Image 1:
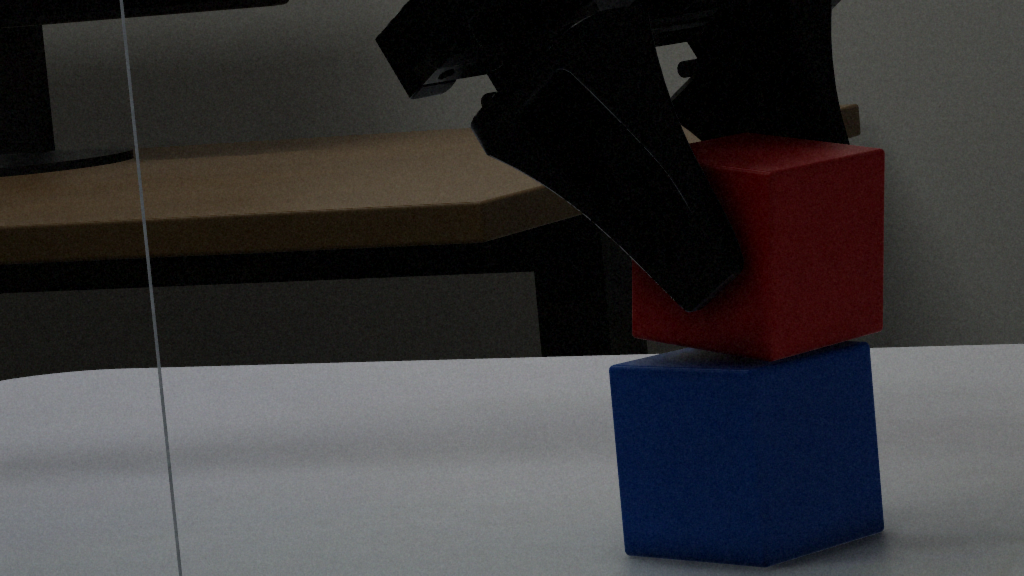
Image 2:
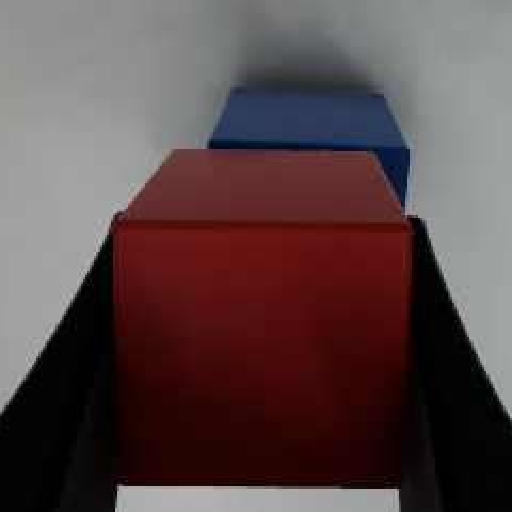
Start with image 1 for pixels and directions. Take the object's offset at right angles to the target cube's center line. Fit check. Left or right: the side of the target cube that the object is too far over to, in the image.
Right

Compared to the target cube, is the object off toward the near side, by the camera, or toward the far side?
Toward the far side, 6 mm.

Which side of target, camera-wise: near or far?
Far.

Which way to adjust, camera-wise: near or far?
Near.

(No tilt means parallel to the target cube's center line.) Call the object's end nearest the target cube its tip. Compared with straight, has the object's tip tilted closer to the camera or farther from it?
Farther from the camera.

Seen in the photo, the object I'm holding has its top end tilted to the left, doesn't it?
No
